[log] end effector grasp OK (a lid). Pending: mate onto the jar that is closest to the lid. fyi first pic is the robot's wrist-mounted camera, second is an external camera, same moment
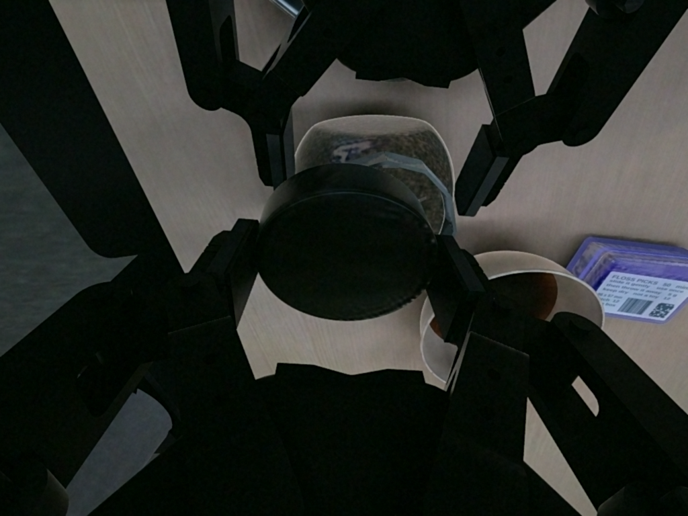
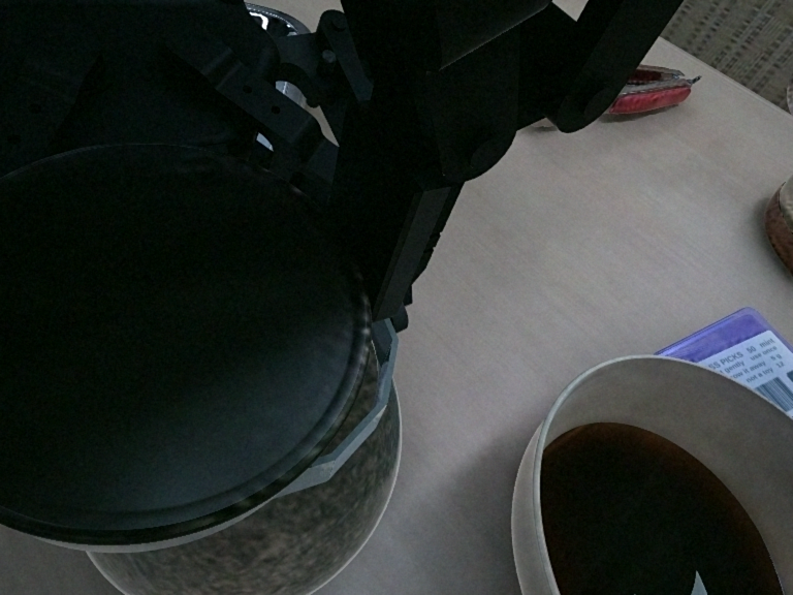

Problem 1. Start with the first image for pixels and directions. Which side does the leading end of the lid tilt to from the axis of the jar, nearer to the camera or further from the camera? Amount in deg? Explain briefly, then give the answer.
Leading end at [343, 239]
10 mm back along its center line: [342, 255]
If it were straight, that would be at [342, 252]
The difference has a component of 3.7 px further from the camera
At about 2.2 px/mm, that's 3.7 / 2.2 = 1.7 mm
Its rear end leans asin(1.7 / 10) = 10° that way, so its leading end points nearer to the camera
Answer: Nearer, 10 degrees
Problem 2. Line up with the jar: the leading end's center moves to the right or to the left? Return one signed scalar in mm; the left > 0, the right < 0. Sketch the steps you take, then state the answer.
Leading end at [343, 239], jar at [384, 232]
Gap along the axis ≈ 7.8 mm
Pushed straight on, it lands at [343, 230]
Its miss has a component of 40.3 px to the left
Scale that way ≈ 2.33 px/mm
Offset = 40.3 / 2.33 = 17.3 mm
Answer: -17.3
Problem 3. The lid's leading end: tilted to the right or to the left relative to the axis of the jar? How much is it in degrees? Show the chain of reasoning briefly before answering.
Leading end at [343, 239]
10 mm back along its center line: [342, 255]
If it were straight, that would be at [342, 252]
The difference has a component of 0.2 px to the left
At about 2.6 px/mm, that's 0.2 / 2.6 = 0.1 mm
Its rear end leans asin(0.1 / 10) = 1° that way, so its leading end points to the right
Answer: Right, 1 degree
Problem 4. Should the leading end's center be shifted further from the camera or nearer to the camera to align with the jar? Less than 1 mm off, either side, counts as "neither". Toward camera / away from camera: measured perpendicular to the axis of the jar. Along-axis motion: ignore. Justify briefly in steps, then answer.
The first image: leading end at [343, 239], jar at [384, 232]
The second image: leading end at [166, 346], jar at [258, 335]
Let g be the gap along the axis, d the offset away from the first image's camera, and s the offset to the right in the first image
s ≈ -17.3 mm
In the first image it looks -0.2 mm out along the axis: 0.49 g + 0.86 d + 0.11 s = -0.2
In the second image it looks -1.5 mm out along the axis: 0.52 g - 0.74 d + 0.42 s = -1.5
Solving: g = 7.7 mm, d = -2.4 mm
Answer: Further
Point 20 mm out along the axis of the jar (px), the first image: [388, 258]
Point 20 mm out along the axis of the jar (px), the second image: [258, 278]
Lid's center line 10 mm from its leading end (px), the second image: [162, 324]
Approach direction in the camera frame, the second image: [-0.22, 0.58, 0.78]
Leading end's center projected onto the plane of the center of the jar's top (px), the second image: [172, 365]
